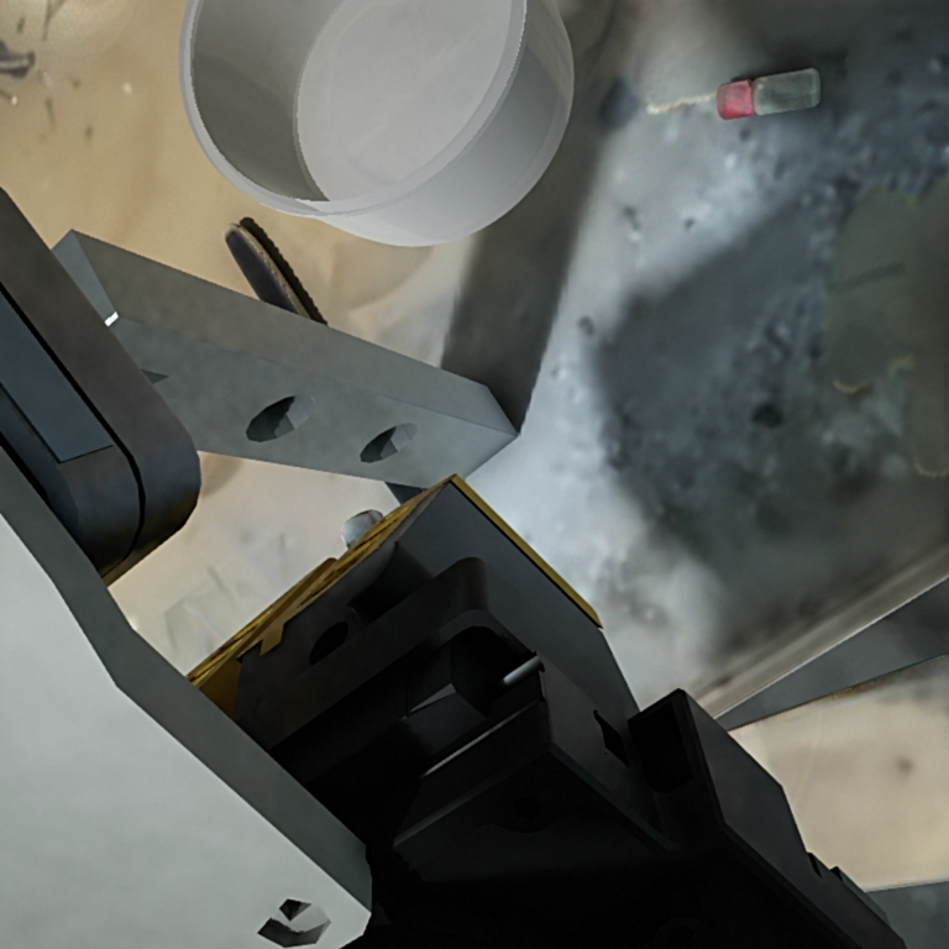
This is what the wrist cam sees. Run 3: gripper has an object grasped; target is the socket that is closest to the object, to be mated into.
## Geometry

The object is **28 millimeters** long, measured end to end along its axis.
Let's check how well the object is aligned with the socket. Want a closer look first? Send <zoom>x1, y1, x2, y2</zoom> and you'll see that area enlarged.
<zoom>170, 370, 420, 620</zoom>
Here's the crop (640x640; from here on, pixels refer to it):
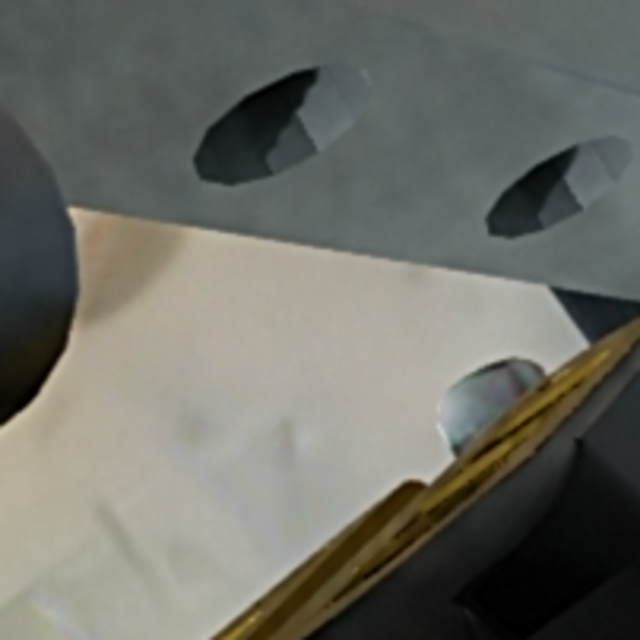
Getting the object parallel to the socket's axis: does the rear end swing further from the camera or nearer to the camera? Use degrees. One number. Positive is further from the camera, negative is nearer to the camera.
0
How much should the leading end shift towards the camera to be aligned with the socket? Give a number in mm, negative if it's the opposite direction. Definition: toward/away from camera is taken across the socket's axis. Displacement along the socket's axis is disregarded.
-0.5
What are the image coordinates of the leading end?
[483, 384]
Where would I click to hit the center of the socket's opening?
[283, 125]
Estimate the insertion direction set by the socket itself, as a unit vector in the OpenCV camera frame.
[-0.51, -0.80, 0.32]
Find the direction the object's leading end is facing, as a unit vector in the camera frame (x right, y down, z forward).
[-0.48, -0.82, 0.33]
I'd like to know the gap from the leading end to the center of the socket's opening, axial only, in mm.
25.0 mm
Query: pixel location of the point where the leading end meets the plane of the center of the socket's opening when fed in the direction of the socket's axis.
[319, 102]
